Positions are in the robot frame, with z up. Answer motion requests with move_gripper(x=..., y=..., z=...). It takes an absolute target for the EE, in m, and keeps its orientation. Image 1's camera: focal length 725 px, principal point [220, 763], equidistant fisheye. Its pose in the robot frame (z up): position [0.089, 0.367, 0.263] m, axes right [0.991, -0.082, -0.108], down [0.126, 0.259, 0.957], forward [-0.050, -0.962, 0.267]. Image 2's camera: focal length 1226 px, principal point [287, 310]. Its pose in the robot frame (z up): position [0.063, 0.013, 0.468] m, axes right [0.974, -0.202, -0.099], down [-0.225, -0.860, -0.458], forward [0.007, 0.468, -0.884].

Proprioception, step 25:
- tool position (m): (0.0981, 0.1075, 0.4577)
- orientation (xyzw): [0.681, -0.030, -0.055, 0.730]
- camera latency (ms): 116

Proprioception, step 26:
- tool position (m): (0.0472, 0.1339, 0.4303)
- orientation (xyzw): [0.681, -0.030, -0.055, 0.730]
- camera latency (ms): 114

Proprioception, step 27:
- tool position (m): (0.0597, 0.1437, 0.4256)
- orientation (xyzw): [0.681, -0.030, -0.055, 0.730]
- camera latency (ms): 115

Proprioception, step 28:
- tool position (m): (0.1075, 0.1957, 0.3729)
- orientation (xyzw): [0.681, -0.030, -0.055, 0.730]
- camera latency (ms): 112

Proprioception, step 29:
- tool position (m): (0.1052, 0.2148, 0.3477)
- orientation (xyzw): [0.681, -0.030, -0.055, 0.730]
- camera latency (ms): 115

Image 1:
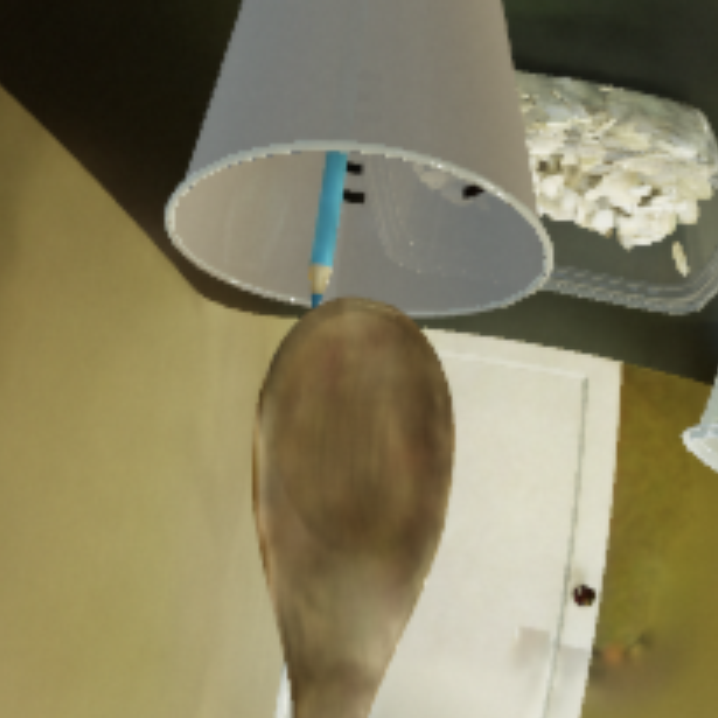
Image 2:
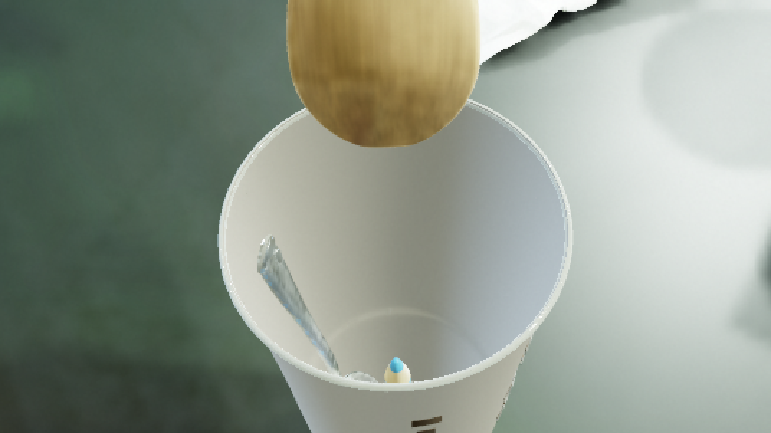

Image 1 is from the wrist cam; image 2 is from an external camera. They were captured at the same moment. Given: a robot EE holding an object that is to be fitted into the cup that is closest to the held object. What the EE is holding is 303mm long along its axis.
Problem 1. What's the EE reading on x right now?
0.1052 m
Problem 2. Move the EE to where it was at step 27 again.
move_gripper(x=0.0597, y=0.1437, z=0.4256)
